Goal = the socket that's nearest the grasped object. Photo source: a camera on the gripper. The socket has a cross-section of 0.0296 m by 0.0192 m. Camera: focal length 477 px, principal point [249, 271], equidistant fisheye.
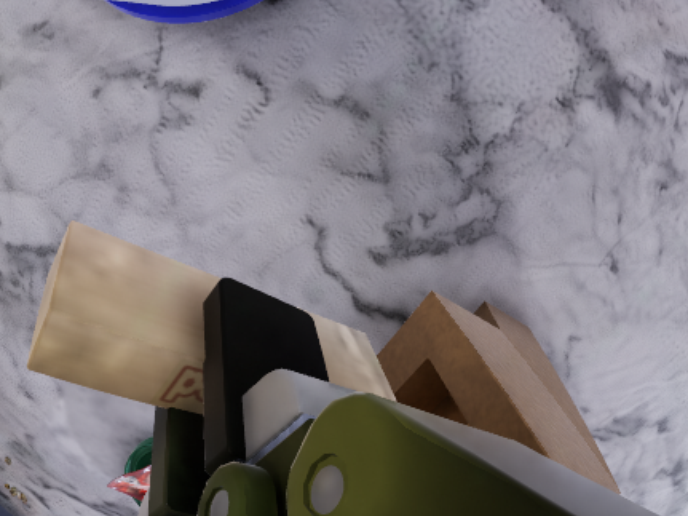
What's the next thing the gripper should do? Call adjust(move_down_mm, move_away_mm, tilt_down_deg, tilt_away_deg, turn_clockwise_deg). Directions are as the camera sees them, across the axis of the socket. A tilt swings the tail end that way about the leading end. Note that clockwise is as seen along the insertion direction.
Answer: adjust(1.6, 1.6, -3, 4, -5)

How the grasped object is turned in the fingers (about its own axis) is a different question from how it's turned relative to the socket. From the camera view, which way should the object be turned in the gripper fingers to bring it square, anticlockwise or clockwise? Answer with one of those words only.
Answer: clockwise

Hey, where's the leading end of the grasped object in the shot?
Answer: [363, 389]

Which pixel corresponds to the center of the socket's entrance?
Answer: [426, 416]

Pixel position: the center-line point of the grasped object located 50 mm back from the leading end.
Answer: [172, 332]

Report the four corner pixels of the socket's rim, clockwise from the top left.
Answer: [428, 357], [473, 433], [422, 479], [386, 401]

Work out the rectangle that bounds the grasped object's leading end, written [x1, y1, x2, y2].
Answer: [330, 332, 403, 449]

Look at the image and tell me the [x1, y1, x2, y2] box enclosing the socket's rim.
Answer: [386, 357, 473, 479]

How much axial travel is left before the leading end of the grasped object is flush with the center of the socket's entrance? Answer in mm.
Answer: 26.4 mm

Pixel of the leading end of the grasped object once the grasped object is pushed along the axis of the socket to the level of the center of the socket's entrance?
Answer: [432, 411]

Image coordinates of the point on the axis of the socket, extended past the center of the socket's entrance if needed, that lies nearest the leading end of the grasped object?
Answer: [357, 393]

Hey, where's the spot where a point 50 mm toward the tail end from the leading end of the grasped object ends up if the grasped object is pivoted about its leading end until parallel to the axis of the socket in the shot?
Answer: [171, 318]

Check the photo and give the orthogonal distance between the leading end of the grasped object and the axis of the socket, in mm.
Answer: 2.2 mm
